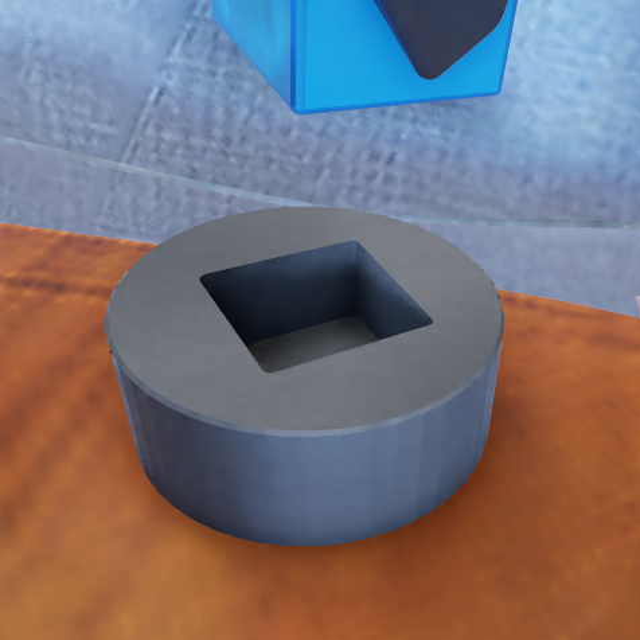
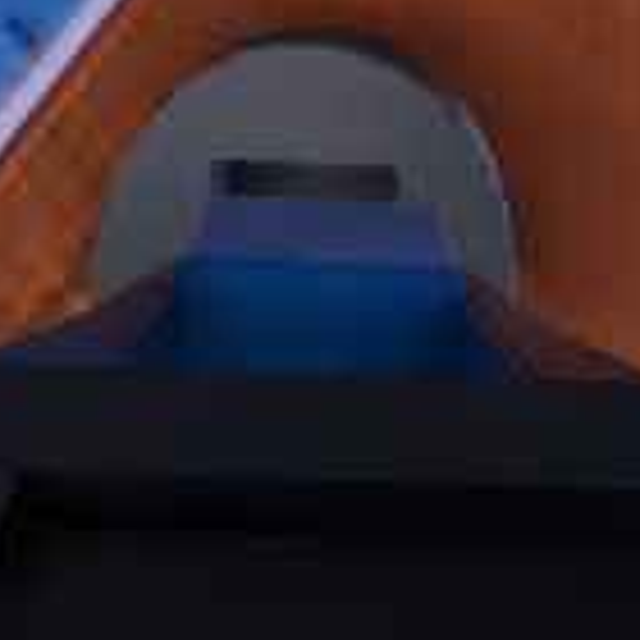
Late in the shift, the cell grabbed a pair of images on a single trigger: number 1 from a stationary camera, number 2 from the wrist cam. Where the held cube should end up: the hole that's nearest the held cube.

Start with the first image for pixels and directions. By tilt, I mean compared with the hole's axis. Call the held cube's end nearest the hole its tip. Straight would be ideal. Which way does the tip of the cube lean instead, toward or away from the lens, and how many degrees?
Away from the lens, 4°
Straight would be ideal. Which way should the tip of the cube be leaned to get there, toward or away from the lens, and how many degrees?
Toward the lens, 4°
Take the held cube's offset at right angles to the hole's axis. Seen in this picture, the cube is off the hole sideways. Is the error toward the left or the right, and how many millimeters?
Toward the right, 6.8 mm
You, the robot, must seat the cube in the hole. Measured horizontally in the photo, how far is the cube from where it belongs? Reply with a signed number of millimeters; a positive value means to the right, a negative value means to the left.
+6.8 mm
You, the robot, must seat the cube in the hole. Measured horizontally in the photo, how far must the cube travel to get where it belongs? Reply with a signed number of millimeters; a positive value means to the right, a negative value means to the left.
-6.8 mm
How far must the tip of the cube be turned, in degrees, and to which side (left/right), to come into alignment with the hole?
3 degrees, right
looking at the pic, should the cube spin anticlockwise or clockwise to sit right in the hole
anticlockwise
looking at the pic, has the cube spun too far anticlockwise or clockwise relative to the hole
clockwise
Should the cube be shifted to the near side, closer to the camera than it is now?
No
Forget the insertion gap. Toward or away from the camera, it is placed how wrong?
Too much toward the camera
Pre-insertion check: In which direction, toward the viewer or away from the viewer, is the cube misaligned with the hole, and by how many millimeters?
Toward the viewer, 3.8 mm
